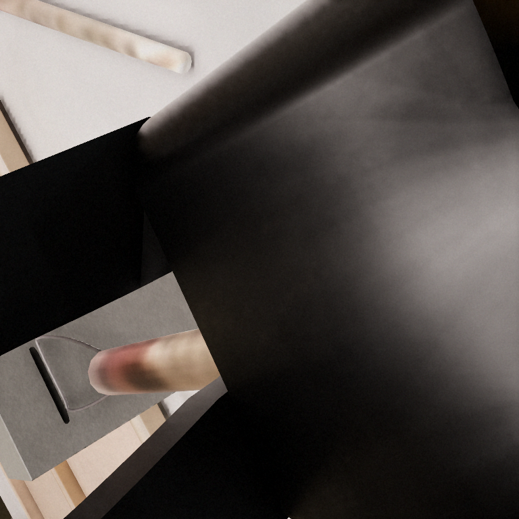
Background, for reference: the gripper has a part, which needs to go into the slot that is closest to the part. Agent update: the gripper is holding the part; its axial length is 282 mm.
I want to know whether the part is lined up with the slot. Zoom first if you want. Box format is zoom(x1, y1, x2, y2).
zoom(0, 249, 270, 519)
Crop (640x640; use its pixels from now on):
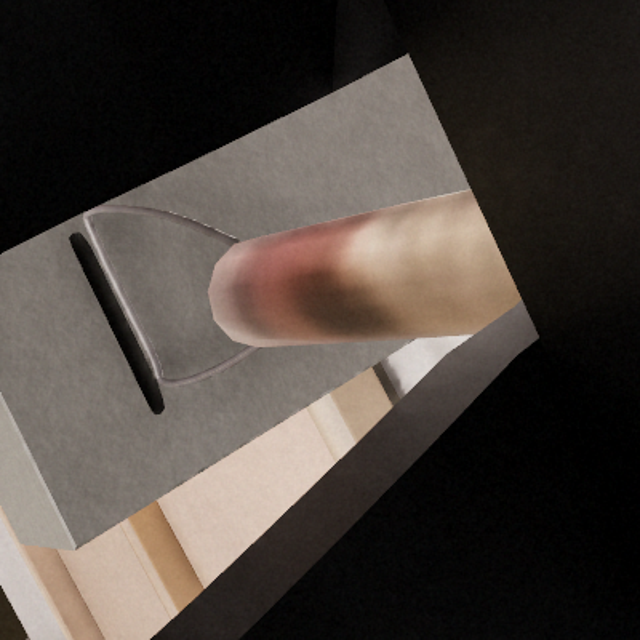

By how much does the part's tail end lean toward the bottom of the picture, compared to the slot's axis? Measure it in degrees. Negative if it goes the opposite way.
+6

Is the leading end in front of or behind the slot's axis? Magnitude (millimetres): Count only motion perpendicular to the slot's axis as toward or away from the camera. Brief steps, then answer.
Leading end at (122, 300), slot at (118, 322)
Gap along the axis ≈ 2.7 mm
Pushed straight in, it lands at (118, 301)
Its miss has a component of 7.8 px away from the viewer
Scale that way ≈ 5.64 px/mm
Offset = 7.8 / 5.64 = 1.4 mm
Final answer: Behind, 1.4 mm

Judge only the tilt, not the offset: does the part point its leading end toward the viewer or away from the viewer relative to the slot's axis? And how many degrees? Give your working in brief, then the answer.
Leading end at (122, 300)
50 mm back along its center line: (247, 280)
If it were straight, that would be at (207, 261)
The difference has a component of 31.0 px away from the viewer
At about 6.35 px/mm, that's 31.0 / 6.35 = 4.9 mm
Its tail end leans asin(4.9 / 50) = 6° that way, so its leading end points toward the viewer
Final answer: Toward, 6 deg

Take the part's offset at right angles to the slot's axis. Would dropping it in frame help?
Yes

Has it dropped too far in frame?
No

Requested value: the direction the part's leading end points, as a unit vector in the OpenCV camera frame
[-0.66, 0.21, 0.72]
